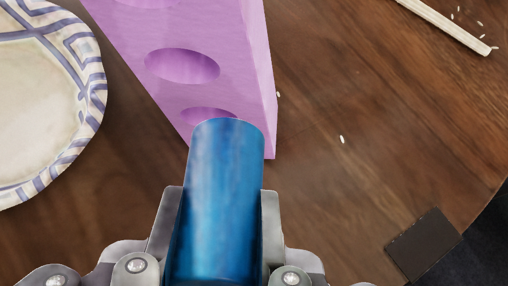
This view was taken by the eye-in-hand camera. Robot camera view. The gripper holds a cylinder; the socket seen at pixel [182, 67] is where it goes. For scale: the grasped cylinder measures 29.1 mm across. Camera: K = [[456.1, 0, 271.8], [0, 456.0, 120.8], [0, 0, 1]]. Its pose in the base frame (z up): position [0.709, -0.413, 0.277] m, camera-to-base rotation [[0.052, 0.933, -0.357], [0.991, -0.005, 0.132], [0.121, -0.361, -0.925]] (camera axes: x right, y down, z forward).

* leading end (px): [228, 137]
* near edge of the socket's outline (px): [182, 48]
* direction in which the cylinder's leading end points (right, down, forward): [0.04, -0.81, 0.58]
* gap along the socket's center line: 2.9 cm
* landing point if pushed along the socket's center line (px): [234, 73]
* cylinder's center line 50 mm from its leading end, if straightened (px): [216, 268]
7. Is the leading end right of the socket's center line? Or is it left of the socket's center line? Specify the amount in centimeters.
right, 2.2 cm
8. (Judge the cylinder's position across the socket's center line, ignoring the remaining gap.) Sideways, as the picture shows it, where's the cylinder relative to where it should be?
Too far right
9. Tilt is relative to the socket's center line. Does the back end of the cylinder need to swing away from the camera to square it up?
Yes
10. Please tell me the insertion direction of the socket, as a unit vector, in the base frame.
[-0.99, 0.11, 0.00]
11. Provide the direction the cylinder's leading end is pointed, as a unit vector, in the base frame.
[-0.96, 0.12, -0.24]
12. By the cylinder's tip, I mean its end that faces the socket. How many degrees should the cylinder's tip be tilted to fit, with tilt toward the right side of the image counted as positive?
-2°
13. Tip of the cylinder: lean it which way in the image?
Left
